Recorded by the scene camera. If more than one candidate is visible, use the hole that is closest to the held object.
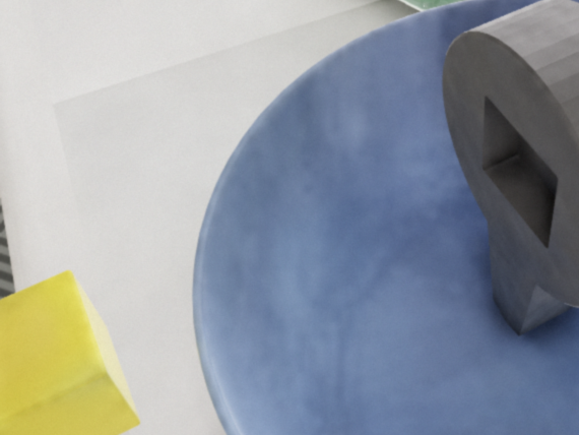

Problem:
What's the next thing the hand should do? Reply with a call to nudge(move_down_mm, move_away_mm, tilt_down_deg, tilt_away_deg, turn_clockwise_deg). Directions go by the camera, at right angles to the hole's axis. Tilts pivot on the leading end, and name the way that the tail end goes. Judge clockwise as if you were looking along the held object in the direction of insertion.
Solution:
nudge(3.7, 0.1, 0, -1, -1)
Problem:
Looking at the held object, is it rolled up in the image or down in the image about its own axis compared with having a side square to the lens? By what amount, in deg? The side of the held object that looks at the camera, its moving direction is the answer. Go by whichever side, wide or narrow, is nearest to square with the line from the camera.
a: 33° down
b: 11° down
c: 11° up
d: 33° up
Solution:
d
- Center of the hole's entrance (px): (516, 172)
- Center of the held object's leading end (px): (106, 346)
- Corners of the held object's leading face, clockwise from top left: (70, 267), (106, 325), (142, 425), (106, 373)
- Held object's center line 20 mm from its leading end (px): (7, 393)
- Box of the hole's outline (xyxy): [482, 94, 558, 250]
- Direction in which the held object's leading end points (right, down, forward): [0.88, -0.39, 0.26]
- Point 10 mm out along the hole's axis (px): (479, 190)
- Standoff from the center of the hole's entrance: 96.2 mm
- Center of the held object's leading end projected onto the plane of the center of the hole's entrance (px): (509, 158)
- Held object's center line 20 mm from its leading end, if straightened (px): (7, 393)
